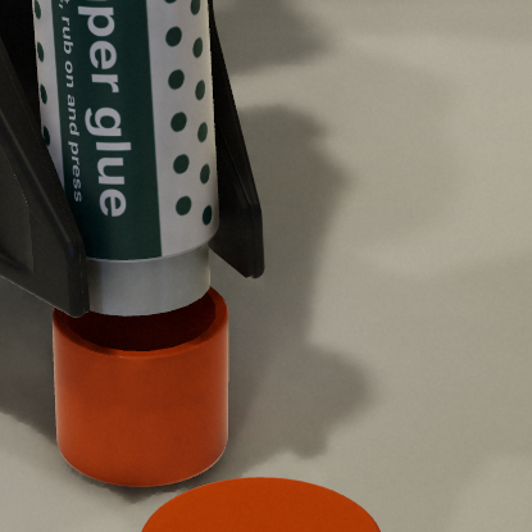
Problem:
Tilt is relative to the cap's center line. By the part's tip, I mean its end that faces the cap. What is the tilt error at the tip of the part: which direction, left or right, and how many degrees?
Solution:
Right, 2°
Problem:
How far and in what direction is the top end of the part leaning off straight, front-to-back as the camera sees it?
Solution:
7° away from the camera
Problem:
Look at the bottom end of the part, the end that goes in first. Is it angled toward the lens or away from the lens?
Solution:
toward
